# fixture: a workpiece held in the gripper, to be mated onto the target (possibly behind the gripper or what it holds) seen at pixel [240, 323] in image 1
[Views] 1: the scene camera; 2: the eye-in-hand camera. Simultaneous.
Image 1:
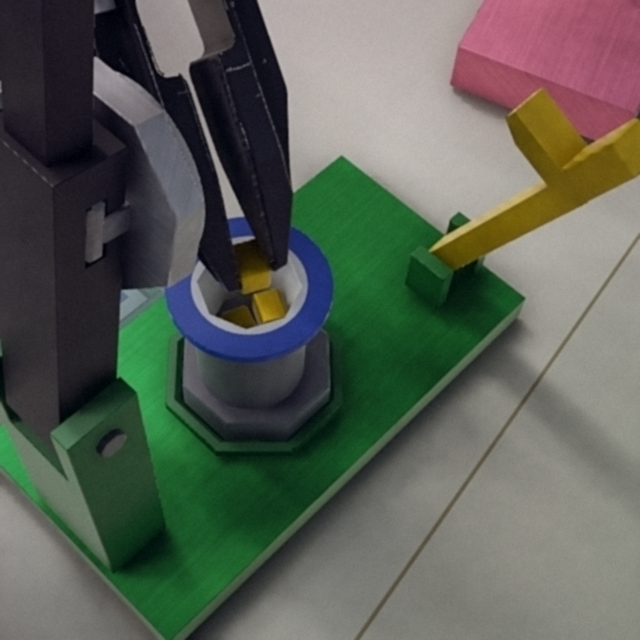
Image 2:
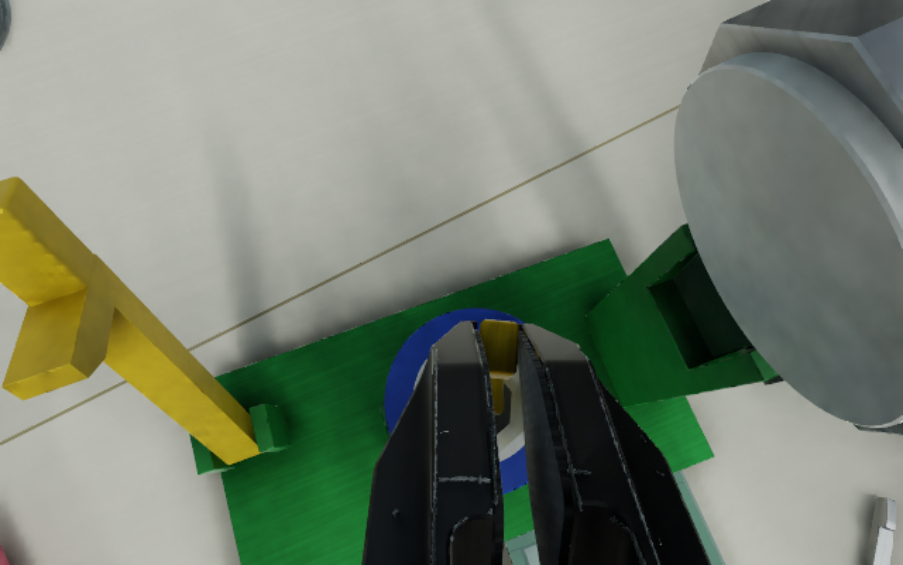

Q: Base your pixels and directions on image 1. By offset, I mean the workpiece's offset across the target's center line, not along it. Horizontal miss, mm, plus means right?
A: 2.7 mm

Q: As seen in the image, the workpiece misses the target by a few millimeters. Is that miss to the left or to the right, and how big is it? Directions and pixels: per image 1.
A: To the right, 2.7 mm

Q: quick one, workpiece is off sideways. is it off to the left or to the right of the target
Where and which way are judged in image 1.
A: to the right

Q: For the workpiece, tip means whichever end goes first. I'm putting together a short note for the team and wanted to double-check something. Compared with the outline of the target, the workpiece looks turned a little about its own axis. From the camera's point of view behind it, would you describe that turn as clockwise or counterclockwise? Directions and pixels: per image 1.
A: Clockwise

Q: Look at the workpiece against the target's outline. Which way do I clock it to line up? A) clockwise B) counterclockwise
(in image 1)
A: B

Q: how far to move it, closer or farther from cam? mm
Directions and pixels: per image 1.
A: farther, 5.0 mm

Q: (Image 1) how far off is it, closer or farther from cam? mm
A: closer, 5.0 mm

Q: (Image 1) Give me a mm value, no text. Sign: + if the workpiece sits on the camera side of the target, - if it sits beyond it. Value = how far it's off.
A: 5.0

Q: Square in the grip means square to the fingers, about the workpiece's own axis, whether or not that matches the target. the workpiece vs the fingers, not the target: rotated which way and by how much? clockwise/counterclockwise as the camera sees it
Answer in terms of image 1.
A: clockwise, 7°

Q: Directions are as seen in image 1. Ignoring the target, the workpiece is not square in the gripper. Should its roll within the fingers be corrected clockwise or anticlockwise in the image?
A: Anticlockwise
